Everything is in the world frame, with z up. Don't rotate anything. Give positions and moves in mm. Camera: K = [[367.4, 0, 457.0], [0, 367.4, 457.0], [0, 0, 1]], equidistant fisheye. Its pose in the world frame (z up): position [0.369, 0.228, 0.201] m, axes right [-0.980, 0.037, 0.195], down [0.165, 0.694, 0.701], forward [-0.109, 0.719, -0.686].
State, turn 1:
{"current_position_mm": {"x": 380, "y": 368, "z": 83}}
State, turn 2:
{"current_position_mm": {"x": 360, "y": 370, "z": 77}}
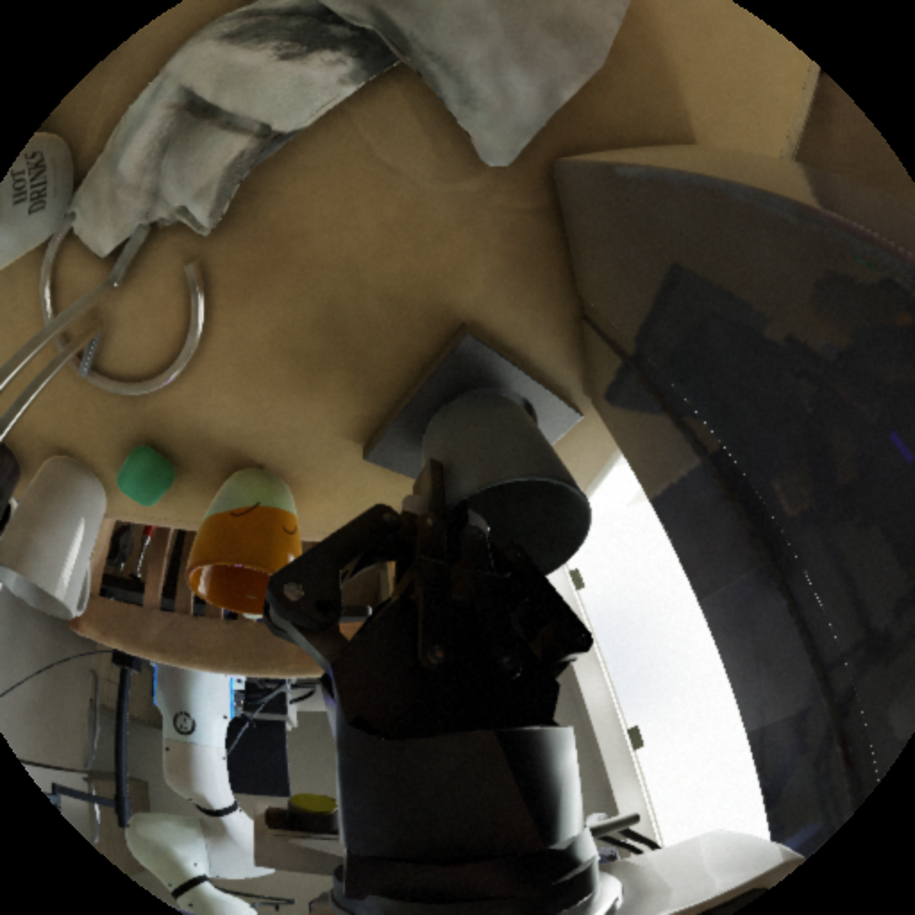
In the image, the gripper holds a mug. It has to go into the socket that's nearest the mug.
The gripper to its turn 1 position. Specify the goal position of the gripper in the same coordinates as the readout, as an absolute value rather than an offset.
{"x": 380, "y": 368, "z": 83}
